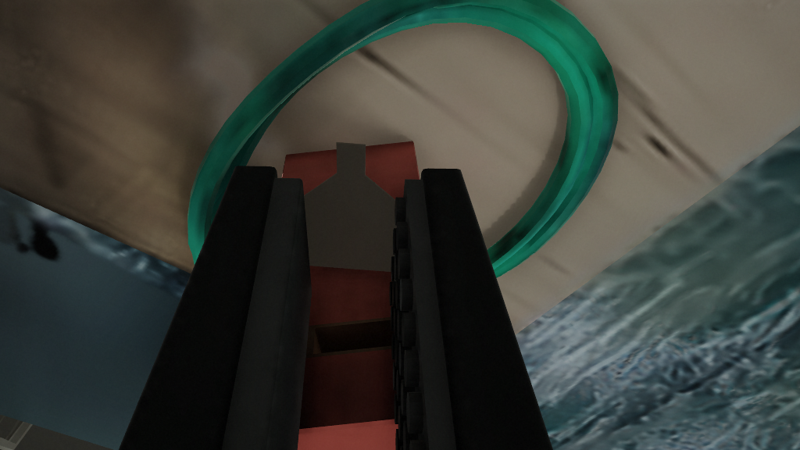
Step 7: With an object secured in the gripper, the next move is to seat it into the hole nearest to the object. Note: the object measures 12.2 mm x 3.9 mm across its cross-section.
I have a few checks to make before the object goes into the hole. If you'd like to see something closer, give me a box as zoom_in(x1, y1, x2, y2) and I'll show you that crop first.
zoom_in(220, 150, 500, 430)
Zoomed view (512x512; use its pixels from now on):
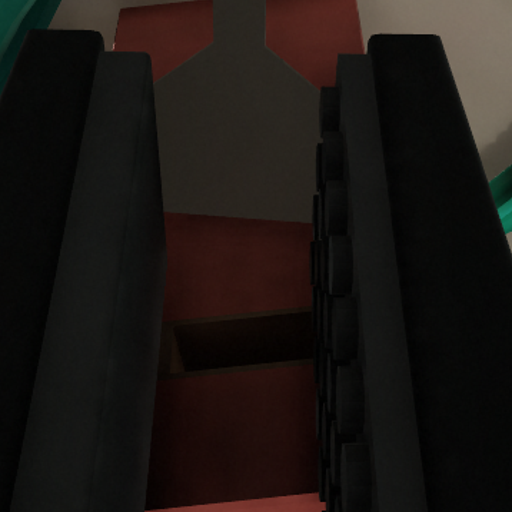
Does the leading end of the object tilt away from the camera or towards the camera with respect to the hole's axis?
Away
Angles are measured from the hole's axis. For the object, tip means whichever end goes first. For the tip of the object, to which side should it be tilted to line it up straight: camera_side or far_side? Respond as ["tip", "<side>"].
["tip", "camera_side"]
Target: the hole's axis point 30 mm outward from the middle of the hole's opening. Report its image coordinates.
[188, 13]
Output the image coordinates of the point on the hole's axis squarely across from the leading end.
[233, 234]
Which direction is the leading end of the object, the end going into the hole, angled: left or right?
left
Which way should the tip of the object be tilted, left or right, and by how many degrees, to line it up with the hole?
Right, 8 degrees
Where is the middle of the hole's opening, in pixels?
[254, 340]
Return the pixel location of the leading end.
[237, 233]
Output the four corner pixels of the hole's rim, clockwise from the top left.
[173, 325], [335, 308], [340, 355], [170, 373]
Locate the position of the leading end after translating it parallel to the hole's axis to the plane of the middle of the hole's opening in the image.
[258, 339]
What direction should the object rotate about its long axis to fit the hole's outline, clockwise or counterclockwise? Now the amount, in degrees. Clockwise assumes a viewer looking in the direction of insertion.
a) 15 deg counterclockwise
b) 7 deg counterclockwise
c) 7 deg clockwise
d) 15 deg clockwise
b
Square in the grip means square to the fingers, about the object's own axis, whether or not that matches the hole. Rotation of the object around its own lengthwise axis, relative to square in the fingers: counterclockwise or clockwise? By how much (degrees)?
6 deg clockwise
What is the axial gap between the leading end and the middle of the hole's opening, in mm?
11.6
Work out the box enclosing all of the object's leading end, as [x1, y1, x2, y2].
[145, 208, 325, 260]
